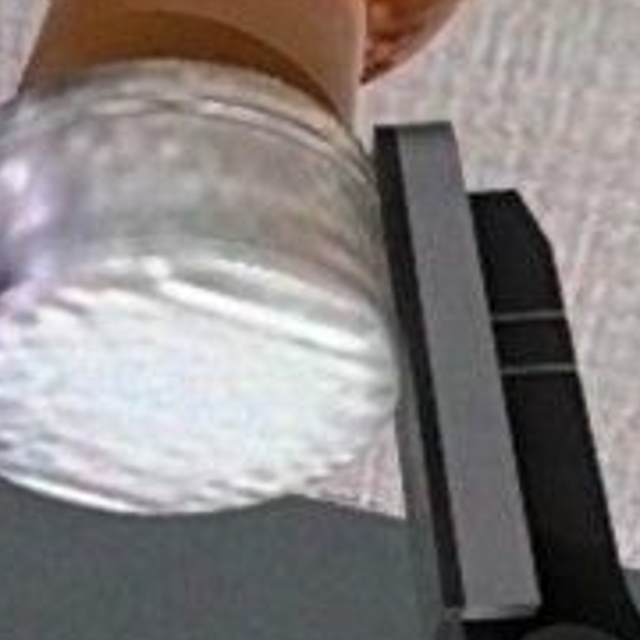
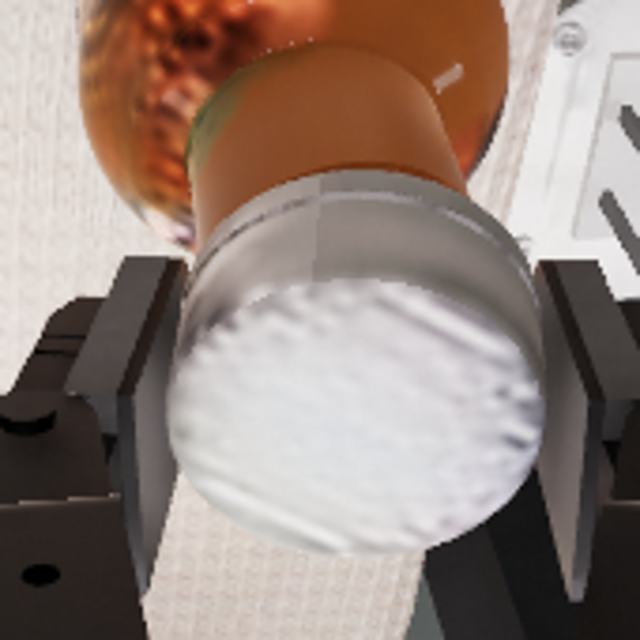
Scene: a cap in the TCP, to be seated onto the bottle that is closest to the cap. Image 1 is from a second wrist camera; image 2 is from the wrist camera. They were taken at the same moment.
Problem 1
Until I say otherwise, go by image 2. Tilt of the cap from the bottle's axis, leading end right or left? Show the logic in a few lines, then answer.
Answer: Leading end at (361, 322)
10 mm back along its center line: (361, 377)
If it were straight, that would be at (379, 383)
The difference has a component of 16.3 px left
At about 9.28 px/mm, that's 16.3 / 9.28 = 1.8 mm
Its tail end leans asin(1.8 / 10) = 10° that way, so its leading end points right
=> right
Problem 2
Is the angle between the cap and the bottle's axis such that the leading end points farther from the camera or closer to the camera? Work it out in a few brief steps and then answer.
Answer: Leading end at (361, 322)
10 mm back along its center line: (361, 377)
If it were straight, that would be at (379, 383)
The difference has a component of 9.0 px closer to the camera
At about 6.36 px/mm, that's 9.0 / 6.36 = 1.4 mm
Its tail end leans asin(1.4 / 10) = 8° that way, so its leading end points farther from the camera
=> farther
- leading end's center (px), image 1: (162, 204)
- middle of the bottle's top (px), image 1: (179, 142)
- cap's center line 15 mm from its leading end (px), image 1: (160, 357)
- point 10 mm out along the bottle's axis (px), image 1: (157, 224)
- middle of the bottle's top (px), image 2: (347, 279)
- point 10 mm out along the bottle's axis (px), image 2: (365, 336)
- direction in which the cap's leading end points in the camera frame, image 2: [0.01, -0.43, 0.90]
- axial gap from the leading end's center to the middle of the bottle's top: 7.7 mm
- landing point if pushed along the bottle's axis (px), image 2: (347, 279)
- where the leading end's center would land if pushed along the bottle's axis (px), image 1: (179, 142)
